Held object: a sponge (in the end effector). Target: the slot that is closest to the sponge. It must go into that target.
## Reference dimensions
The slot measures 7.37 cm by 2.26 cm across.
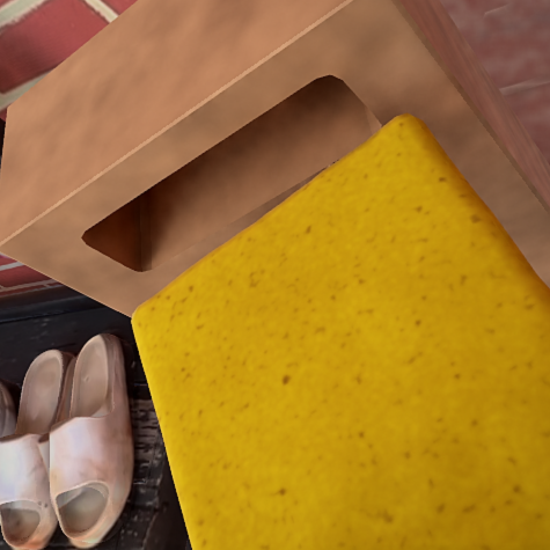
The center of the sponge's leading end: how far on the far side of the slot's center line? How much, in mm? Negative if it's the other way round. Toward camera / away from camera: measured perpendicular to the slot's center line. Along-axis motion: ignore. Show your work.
Leading end at [281, 234], slot at [223, 186]
Gap along the axis ≈ 17.8 mm
Pushed straight in, it lands at [270, 171]
Its miss has a component of 8.1 px towards the camera
Scale that way ≈ 3.01 px/mm
Offset = 8.1 / 3.01 = 2.7 mm
Answer: -2.7
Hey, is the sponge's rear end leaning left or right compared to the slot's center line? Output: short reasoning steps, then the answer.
Leading end at [281, 234]
50 mm back along its center line: [381, 437]
If it were straight, that would be at [320, 462]
The difference has a component of 62.2 px right
At about 5.89 px/mm, that's 62.2 / 5.89 = 10.6 mm
Its rear end leans asin(10.6 / 50) = 12° that way, so its leading end points left
Answer: right
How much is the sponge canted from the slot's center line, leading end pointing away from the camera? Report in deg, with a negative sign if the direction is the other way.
4
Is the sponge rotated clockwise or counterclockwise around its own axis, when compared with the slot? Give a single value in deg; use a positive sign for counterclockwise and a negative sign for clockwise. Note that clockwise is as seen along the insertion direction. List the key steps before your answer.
Across its leading end, its midline runs from [154, 325] to [422, 131]
Matched to the slot, that would run from [163, 329] to [416, 123]
So it's rolled about 5° clockwise
Answer: -5
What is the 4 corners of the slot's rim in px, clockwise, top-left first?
[74, 237], [331, 68], [388, 130], [141, 275]
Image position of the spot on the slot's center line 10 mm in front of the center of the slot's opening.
[227, 220]
